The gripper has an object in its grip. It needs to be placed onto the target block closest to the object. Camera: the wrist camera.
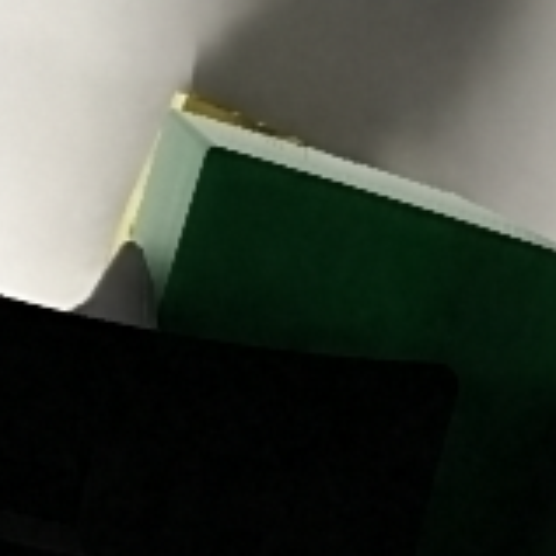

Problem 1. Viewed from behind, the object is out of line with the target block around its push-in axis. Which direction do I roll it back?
Clockwise
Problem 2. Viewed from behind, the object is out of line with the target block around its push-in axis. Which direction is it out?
Counterclockwise
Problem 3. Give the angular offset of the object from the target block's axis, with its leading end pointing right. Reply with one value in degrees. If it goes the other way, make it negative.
-2
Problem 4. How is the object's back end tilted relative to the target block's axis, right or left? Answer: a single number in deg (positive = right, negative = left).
2
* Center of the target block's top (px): (247, 243)
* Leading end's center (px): (273, 300)
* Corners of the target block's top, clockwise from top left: (188, 91), (395, 184), (303, 386), (96, 304)
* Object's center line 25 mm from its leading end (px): (308, 352)
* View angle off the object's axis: 20 degrees
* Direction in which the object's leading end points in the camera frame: [-0.15, -0.25, 0.96]
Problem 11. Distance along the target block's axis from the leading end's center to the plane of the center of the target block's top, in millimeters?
Unclear from nearly end-on: probably 50 to 72 mm. A side view would settle it.
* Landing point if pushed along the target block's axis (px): (234, 244)
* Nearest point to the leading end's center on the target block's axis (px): (291, 299)
